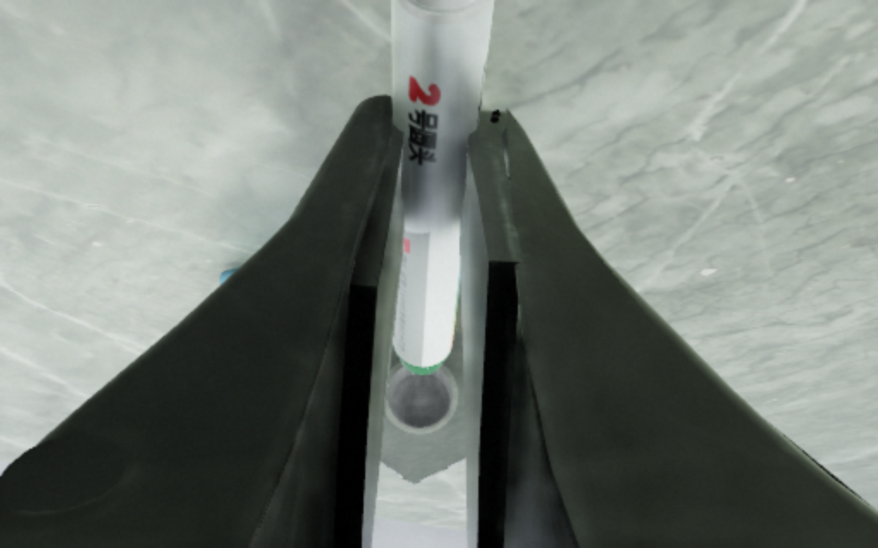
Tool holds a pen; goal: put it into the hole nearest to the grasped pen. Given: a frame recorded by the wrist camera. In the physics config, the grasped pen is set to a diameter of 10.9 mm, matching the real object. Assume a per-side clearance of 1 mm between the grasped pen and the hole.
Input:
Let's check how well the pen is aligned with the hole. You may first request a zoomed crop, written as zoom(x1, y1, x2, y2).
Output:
zoom(290, 230, 530, 470)
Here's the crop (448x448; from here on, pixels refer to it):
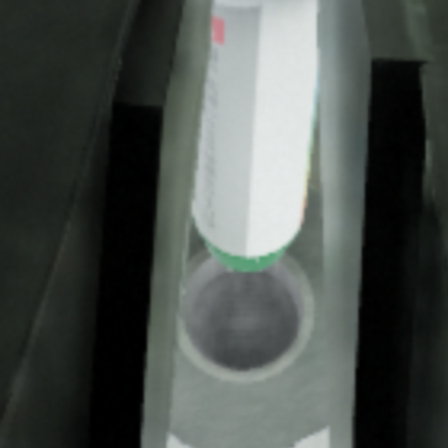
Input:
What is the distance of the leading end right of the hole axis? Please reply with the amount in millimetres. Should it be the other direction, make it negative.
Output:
0.5
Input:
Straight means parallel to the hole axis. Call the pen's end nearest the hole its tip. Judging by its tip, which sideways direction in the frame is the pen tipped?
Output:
Left
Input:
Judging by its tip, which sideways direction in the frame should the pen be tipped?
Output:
Right
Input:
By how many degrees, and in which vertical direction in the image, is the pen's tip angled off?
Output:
15° down
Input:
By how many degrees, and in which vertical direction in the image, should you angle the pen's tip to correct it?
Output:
15° up
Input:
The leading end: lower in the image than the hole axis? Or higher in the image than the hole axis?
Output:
Higher
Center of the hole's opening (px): (242, 309)
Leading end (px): (246, 232)
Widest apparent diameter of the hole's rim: 123 px
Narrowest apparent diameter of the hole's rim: 121 px
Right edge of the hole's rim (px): (303, 309)
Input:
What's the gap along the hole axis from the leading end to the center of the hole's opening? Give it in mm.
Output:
Hard to tell from nearly end-on: about 0 to 12 mm. A look from the side would settle it.
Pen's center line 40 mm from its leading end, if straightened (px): (242, 176)
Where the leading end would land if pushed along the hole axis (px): (247, 240)
